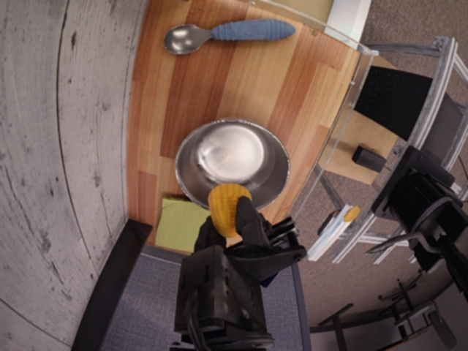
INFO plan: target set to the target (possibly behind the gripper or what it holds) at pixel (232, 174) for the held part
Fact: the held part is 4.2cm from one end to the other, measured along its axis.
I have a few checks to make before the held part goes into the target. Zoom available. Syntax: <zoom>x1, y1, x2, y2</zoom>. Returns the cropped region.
<zoom>130, 70, 350, 290</zoom>
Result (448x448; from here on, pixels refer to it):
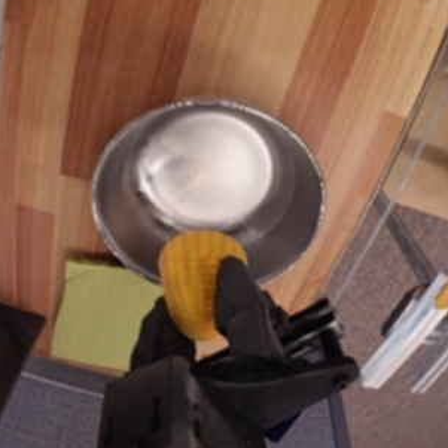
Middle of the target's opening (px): (208, 211)
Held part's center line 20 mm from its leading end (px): (202, 296)
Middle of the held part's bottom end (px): (202, 265)
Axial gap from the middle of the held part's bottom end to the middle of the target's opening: 27.9 mm
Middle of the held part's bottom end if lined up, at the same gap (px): (207, 243)

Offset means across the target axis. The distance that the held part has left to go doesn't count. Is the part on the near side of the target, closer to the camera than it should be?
No

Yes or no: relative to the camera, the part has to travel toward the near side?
Yes
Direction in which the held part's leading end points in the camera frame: [-0.02, -0.57, 0.82]

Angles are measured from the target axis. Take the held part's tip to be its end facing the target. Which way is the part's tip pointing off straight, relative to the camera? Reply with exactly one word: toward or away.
toward

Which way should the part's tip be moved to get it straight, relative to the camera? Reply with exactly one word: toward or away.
away
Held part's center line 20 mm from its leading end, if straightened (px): (201, 294)
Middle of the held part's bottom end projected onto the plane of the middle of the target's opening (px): (204, 231)
